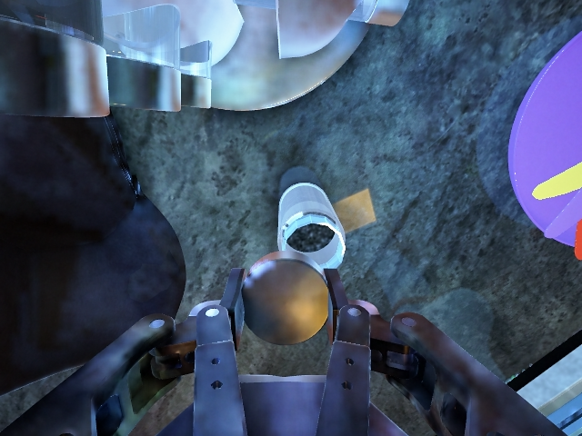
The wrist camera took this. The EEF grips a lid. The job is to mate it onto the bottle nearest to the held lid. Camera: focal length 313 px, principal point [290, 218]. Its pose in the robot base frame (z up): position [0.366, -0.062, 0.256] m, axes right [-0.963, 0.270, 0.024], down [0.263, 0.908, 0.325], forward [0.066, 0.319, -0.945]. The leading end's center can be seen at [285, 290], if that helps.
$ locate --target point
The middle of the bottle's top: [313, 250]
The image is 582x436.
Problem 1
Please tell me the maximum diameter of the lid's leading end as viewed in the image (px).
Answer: 84
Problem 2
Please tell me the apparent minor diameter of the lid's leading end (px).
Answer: 79
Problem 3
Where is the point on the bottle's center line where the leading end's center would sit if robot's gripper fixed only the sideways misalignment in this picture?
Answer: [318, 273]
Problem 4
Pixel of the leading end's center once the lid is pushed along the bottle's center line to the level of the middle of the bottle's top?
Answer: [285, 266]
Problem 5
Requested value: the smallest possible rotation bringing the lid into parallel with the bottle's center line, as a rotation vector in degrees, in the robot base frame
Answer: [-10, 2, 0]
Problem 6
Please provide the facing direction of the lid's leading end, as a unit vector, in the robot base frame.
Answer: [0.04, 0.18, -0.98]
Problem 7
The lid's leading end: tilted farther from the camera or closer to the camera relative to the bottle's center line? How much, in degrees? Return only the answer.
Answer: 11 degrees farther
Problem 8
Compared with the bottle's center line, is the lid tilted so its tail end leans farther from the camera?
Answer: no
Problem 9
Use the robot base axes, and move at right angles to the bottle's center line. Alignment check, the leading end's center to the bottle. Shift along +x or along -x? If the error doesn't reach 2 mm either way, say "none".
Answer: -x
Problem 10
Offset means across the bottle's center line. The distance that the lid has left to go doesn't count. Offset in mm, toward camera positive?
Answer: -8.0 mm
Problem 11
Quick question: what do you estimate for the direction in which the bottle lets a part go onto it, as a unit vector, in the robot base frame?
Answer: [0.00, 0.00, -1.00]
